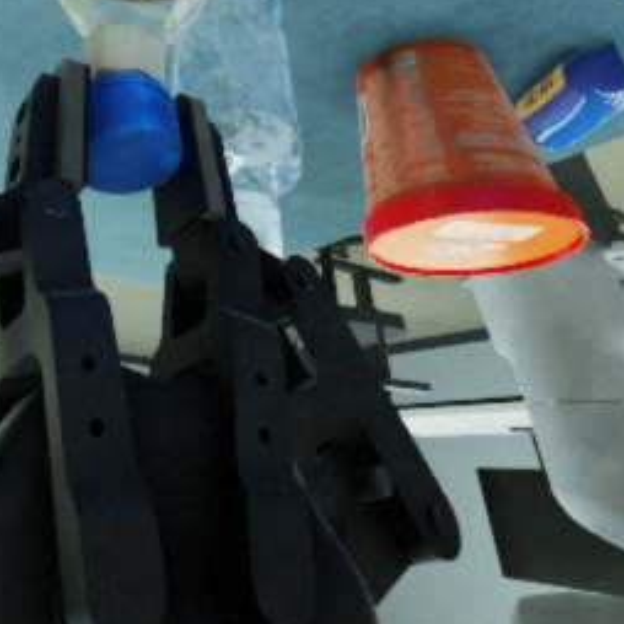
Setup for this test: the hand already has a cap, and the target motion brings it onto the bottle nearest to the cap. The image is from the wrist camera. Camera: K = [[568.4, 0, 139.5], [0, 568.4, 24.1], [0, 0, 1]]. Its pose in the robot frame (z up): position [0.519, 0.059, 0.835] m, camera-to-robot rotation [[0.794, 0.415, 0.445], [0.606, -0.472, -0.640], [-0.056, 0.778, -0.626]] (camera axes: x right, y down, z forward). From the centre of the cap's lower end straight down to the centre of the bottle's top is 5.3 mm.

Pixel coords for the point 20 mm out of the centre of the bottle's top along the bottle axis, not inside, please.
(116, 156)
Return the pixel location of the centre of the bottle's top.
(121, 91)
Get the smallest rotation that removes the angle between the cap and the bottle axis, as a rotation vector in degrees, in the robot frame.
[15, -1, 0]
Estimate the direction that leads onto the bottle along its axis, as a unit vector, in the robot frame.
[0.00, 0.00, -1.00]
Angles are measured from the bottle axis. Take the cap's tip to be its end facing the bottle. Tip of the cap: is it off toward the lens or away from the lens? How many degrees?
Away from the lens, 12°
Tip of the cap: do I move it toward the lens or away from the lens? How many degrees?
Toward the lens, 12°
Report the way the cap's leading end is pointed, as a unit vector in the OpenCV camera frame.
[-0.11, -0.64, 0.76]
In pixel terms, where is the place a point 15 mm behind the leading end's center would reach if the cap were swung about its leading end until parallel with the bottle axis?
(116, 160)
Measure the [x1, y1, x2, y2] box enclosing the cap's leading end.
[65, 72, 174, 145]
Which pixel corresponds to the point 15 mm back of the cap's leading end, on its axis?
(125, 154)
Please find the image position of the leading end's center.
(120, 111)
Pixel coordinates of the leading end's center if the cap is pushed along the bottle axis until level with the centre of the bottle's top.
(122, 95)
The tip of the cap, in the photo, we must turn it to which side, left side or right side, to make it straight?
right
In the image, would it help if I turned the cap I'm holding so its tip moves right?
Yes
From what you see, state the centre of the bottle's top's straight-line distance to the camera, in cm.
16.3 cm
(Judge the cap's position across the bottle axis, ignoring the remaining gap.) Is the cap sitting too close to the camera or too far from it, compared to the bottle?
Too far
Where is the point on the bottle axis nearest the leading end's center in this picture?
(120, 107)
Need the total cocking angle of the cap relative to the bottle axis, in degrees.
15 degrees
